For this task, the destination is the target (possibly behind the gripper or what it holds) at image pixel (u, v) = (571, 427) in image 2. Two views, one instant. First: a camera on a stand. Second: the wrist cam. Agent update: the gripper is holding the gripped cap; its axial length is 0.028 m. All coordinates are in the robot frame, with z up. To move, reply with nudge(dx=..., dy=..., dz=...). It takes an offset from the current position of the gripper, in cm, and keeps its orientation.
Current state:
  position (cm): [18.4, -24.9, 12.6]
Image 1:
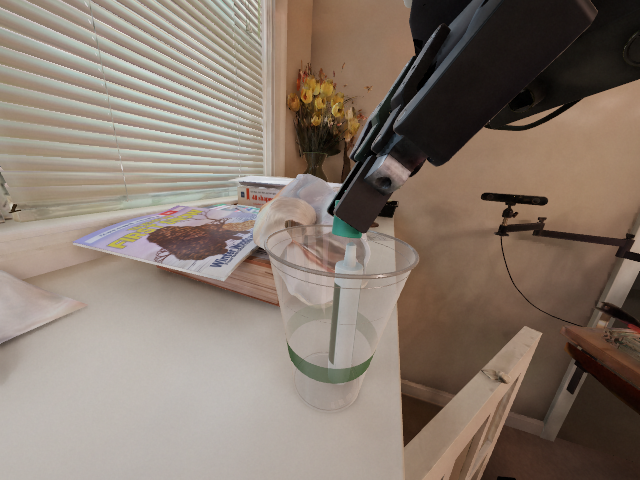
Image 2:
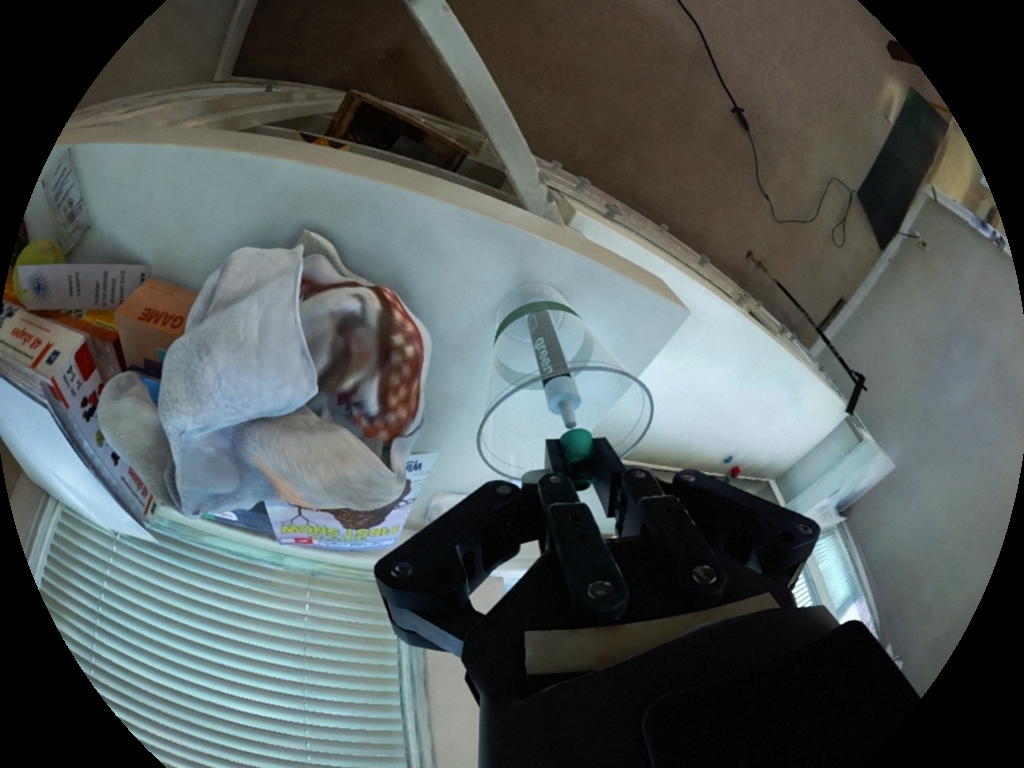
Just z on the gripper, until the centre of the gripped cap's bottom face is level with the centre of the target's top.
nudge(dx=0.0, dy=0.0, dz=-0.5)
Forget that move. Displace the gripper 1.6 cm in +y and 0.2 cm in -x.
nudge(dx=-0.2, dy=1.6, dz=0.0)
